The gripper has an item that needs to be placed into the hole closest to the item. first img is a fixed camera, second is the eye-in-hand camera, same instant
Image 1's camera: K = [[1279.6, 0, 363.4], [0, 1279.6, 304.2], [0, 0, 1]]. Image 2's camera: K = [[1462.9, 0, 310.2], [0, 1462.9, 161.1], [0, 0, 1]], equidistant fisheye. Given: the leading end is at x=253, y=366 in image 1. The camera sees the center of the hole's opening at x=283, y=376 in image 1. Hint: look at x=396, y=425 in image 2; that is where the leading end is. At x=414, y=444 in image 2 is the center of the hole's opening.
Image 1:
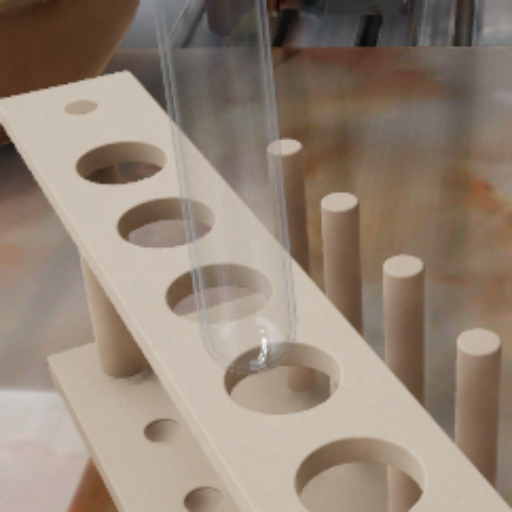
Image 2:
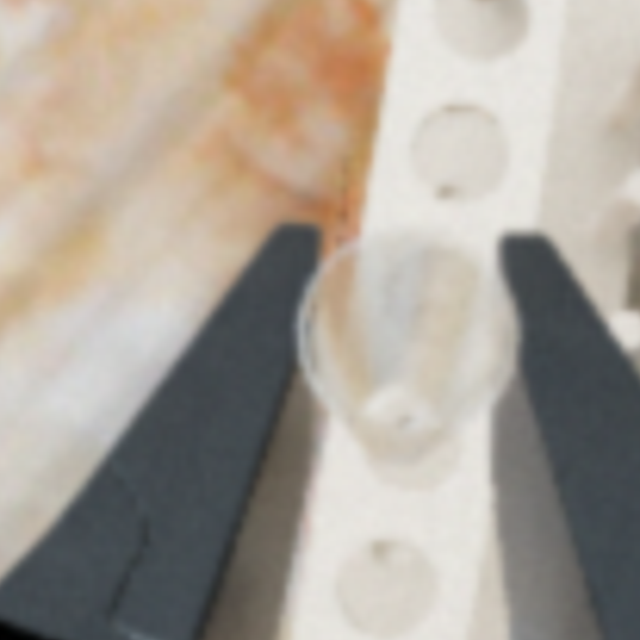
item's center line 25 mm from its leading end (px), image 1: x=237, y=236
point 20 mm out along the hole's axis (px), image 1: x=275, y=277
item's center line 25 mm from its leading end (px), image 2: x=397, y=419
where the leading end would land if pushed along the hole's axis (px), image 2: x=396, y=425
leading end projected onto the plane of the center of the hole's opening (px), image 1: x=254, y=373
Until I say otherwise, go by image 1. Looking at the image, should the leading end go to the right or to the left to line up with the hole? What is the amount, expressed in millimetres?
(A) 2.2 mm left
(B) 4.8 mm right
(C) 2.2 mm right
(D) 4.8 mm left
B
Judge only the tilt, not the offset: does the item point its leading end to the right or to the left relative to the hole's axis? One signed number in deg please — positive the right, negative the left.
1
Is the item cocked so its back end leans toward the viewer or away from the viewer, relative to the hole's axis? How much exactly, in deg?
3° away
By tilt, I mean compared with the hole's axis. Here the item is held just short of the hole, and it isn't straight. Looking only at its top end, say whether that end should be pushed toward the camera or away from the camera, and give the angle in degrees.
Toward the camera, 3°
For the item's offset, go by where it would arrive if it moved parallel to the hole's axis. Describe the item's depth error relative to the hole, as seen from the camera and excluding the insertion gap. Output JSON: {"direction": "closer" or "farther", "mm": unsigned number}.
{"direction": "farther", "mm": 1.5}
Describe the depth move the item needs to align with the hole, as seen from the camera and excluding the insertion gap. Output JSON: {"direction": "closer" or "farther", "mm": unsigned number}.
{"direction": "closer", "mm": 1.5}
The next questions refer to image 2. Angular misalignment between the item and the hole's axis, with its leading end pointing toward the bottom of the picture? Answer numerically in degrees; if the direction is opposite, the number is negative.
3
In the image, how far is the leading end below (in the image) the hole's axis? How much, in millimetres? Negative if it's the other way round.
-3.8
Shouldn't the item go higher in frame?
No
